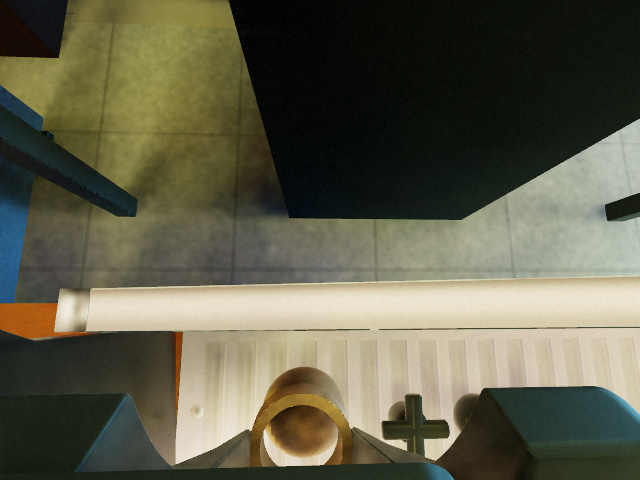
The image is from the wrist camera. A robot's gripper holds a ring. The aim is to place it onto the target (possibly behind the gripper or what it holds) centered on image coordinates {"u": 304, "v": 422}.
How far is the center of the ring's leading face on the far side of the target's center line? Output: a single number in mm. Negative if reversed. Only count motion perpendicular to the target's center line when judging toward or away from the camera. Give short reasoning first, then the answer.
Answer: Leading end at (301, 433), target at (304, 422)
Gap along the axis ≈ 2.5 mm
Pushed straight on, it lands at (301, 431)
Its miss has a component of 8.6 px away from the camera
Scale that way ≈ 2.47 px/mm
Offset = 8.6 / 2.47 = 3.5 mm
Answer: +3.5
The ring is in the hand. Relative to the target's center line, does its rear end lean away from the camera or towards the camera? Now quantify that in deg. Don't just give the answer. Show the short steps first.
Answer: Leading end at (301, 433)
10 mm back along its center line: (301, 442)
If it were straight, that would be at (301, 441)
The difference has a component of 1.5 px away from the camera
At about 2.71 px/mm, that's 1.5 / 2.71 = 0.6 mm
Its rear end leans asin(0.6 / 10) = 3° that way, so its leading end points towards the camera
Answer: away, 3°
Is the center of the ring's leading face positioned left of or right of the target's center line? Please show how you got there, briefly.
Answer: Leading end at (301, 433), target at (304, 422)
Gap along the axis ≈ 2.5 mm
Pushed straight on, it lands at (301, 431)
Its miss has a component of 3.8 px left
Scale that way ≈ 2.29 px/mm
Offset = 3.8 / 2.29 = 1.7 mm
Answer: left
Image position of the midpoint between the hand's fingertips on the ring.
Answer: (298, 437)
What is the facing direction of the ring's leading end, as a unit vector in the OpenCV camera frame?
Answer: [-0.06, 0.14, 0.99]
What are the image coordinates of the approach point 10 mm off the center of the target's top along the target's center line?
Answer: (305, 429)
